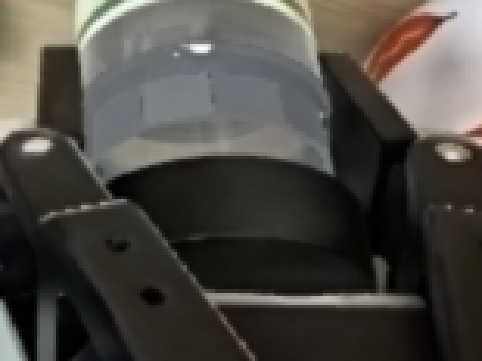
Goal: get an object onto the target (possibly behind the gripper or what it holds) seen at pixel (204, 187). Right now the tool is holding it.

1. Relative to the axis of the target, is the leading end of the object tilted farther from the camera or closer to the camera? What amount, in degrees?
closer, 1°

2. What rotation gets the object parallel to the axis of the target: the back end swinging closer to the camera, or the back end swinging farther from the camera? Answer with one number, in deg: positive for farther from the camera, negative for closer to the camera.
-1

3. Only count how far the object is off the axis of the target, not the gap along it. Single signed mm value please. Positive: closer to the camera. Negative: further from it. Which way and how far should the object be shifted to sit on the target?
3.5

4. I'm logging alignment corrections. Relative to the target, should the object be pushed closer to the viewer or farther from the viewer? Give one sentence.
It should be pushed closer to the viewer.

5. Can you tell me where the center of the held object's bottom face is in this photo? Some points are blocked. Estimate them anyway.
(211, 231)

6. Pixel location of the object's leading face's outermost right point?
(362, 218)

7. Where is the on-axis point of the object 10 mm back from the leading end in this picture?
(218, 287)

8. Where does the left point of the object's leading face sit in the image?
(67, 243)

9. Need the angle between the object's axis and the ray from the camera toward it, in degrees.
64°

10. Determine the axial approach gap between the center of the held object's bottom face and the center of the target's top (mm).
6.7 mm

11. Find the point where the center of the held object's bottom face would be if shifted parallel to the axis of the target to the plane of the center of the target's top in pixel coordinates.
(207, 196)
